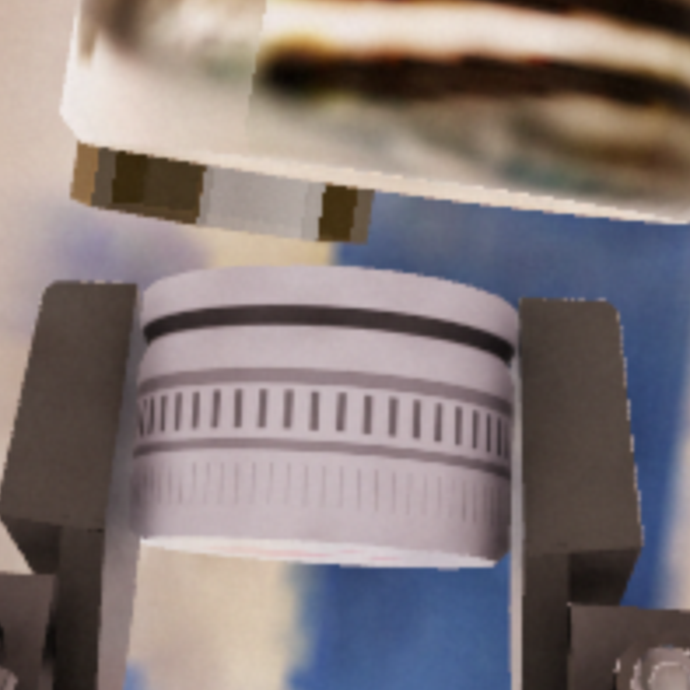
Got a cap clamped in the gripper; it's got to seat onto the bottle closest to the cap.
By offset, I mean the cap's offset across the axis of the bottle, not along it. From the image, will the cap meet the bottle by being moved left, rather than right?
Yes
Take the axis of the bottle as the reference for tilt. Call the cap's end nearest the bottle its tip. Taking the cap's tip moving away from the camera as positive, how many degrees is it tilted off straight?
18°
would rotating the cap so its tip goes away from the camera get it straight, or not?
no
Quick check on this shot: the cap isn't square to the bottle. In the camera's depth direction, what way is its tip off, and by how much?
Away from the camera, 18°
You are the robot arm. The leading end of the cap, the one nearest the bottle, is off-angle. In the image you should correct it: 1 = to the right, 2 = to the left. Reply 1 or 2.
1
